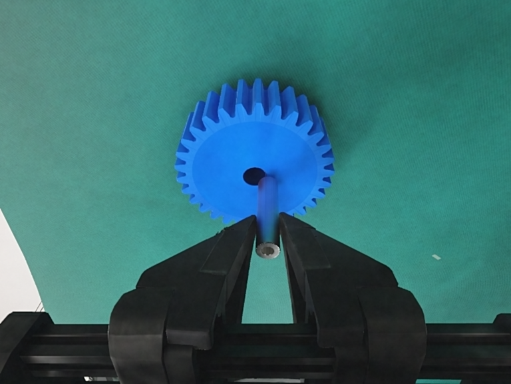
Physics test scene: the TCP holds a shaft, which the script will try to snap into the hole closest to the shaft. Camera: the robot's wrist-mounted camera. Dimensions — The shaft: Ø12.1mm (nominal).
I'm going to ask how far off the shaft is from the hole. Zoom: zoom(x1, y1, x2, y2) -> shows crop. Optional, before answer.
zoom(230, 150, 330, 250)
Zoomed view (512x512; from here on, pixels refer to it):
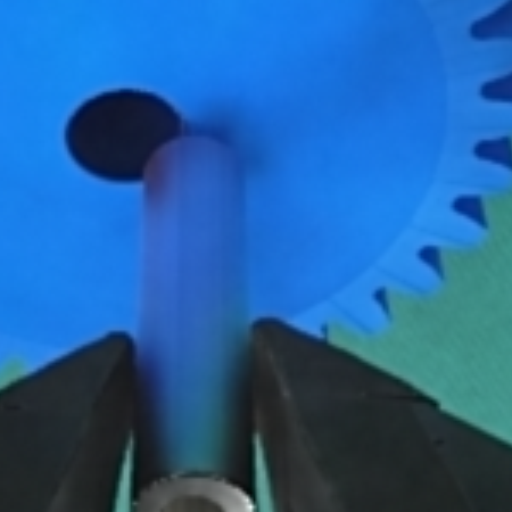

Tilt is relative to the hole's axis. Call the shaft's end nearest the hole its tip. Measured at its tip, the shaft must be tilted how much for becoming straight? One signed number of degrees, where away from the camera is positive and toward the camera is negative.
-5°

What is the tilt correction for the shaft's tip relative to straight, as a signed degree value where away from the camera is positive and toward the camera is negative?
-5°

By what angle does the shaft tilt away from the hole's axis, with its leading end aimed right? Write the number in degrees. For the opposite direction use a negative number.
2

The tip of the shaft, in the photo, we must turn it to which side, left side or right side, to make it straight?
left

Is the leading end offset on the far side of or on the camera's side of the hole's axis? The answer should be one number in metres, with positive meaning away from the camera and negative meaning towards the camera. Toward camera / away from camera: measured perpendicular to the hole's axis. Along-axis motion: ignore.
0.0027

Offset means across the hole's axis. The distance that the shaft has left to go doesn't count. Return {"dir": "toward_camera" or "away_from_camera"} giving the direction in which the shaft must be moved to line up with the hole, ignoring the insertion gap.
{"dir": "toward_camera"}
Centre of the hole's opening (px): (126, 137)
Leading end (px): (194, 175)
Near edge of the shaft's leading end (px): (194, 133)
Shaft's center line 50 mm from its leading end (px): (193, 491)
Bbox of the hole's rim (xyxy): [69, 92, 184, 180]
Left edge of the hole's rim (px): (68, 138)
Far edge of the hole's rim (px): (128, 181)
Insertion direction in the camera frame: [0.00, -0.68, 0.74]
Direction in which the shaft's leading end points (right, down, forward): [0.03, -0.62, 0.79]
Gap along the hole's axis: 0.0040 m
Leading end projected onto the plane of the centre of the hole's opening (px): (193, 153)
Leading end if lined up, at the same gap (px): (126, 159)
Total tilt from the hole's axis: 5 deg
